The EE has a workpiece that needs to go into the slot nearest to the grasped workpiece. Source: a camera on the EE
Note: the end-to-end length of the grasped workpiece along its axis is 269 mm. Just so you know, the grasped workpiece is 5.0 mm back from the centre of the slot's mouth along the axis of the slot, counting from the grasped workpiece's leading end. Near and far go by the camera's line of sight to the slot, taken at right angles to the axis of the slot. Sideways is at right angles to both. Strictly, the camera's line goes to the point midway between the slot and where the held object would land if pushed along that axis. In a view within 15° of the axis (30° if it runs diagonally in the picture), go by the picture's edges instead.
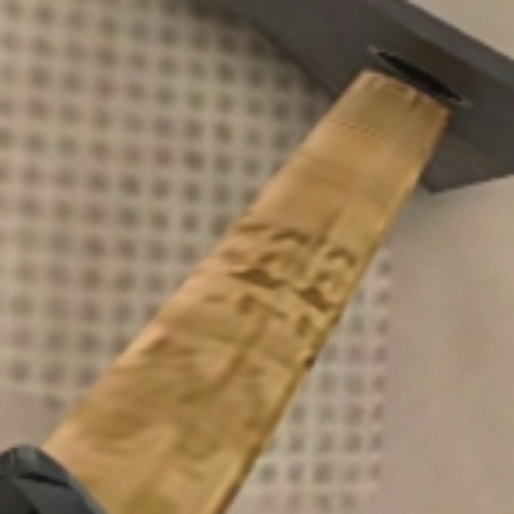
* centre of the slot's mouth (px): x=419, y=75
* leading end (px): x=409, y=90
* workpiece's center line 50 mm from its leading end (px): x=371, y=146
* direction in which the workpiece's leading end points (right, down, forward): [0.39, -0.36, 0.85]
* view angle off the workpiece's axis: 23 degrees
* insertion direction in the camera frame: [0.53, -0.45, 0.72]
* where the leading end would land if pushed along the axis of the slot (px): x=414, y=83
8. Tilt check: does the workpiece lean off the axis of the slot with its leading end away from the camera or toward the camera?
away
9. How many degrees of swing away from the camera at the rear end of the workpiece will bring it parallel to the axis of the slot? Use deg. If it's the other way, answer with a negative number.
11
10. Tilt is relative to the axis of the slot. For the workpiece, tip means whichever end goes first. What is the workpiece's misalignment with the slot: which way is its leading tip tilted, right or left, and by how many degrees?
Left, 3 degrees
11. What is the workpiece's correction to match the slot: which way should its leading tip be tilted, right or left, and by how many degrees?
Right, 3 degrees
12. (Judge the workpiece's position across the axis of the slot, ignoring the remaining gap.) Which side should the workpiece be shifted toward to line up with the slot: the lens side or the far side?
the lens side
